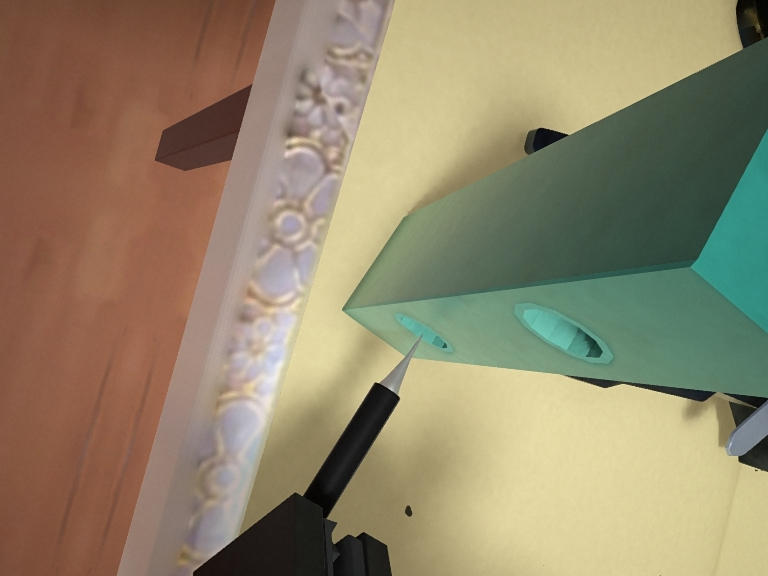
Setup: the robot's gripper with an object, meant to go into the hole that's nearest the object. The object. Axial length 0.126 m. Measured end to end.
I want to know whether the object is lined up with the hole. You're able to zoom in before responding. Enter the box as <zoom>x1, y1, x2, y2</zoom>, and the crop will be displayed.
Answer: <zoom>350, 250, 530, 430</zoom>
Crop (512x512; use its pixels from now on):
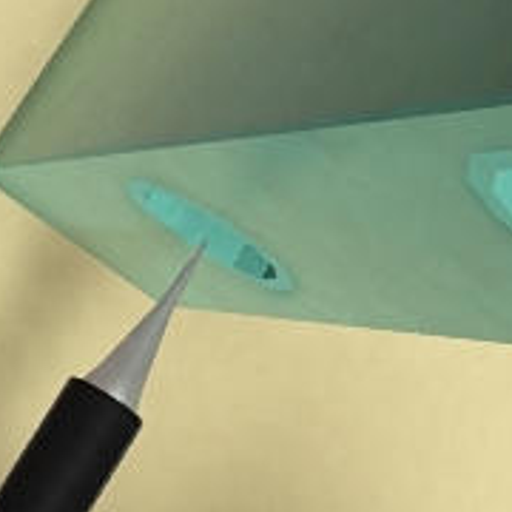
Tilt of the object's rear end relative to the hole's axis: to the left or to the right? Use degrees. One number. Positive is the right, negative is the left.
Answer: 0
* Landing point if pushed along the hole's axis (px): x=214, y=228
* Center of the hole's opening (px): x=209, y=235
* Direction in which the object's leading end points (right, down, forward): [0.53, -0.81, 0.23]
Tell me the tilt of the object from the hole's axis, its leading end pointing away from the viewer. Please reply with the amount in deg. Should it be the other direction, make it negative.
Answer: 0
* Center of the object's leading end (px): x=208, y=238
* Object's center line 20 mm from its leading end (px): x=63, y=469
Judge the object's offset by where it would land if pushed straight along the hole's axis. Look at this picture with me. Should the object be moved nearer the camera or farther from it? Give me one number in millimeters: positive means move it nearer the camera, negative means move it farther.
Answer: -3.1 mm
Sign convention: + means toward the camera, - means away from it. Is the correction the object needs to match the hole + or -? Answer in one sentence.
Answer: The correction is -.
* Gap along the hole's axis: 0.8 mm
